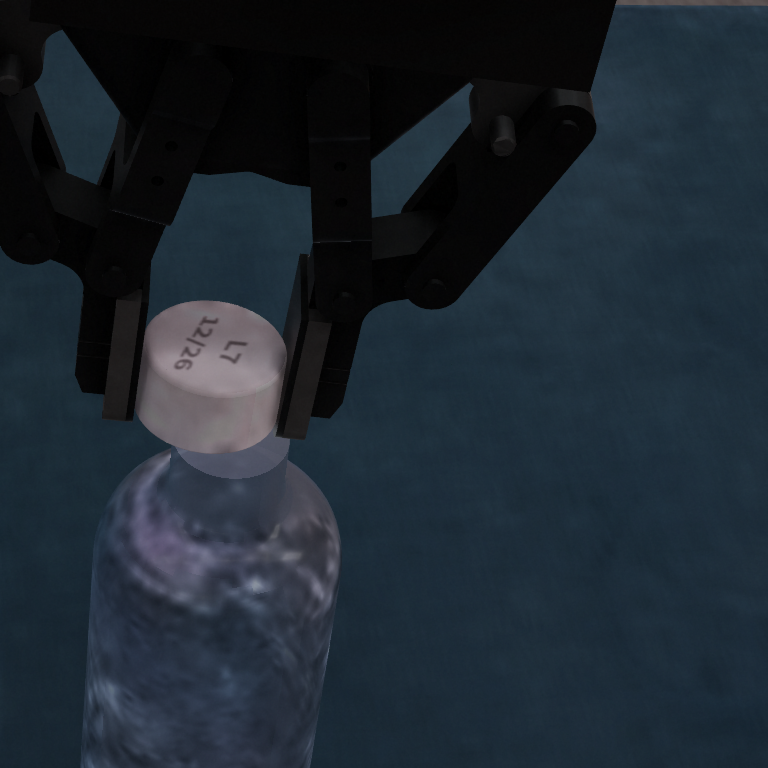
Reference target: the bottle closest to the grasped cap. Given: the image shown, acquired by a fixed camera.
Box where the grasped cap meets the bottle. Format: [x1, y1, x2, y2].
[30, 240, 370, 580]
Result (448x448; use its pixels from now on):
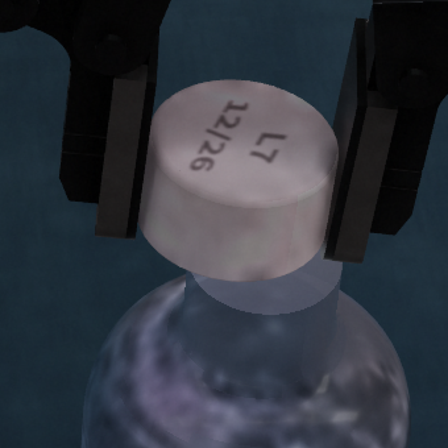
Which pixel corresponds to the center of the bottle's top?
(265, 258)
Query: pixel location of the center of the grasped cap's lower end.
(231, 217)
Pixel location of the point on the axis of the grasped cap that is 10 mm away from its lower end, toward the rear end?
(238, 172)
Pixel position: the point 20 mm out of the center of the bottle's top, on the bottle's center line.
(273, 172)
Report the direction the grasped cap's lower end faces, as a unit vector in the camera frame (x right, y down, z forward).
[-0.17, 0.75, 0.64]
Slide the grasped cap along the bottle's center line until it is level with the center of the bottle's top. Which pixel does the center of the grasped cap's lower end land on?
(229, 238)
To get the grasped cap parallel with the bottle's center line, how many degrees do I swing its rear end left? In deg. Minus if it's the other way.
3
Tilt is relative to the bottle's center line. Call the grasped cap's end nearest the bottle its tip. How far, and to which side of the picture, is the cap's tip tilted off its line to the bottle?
3° to the left
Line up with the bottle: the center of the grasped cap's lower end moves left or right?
Right
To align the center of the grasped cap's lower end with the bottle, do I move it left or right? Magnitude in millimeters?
6 mm right
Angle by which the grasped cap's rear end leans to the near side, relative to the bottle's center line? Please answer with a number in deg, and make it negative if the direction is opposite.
-3
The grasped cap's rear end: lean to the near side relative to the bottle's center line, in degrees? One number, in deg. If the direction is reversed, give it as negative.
-3
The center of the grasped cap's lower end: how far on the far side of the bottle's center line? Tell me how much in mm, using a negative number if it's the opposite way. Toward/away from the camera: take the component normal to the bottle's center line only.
4
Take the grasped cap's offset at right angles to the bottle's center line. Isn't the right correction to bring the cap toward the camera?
Yes
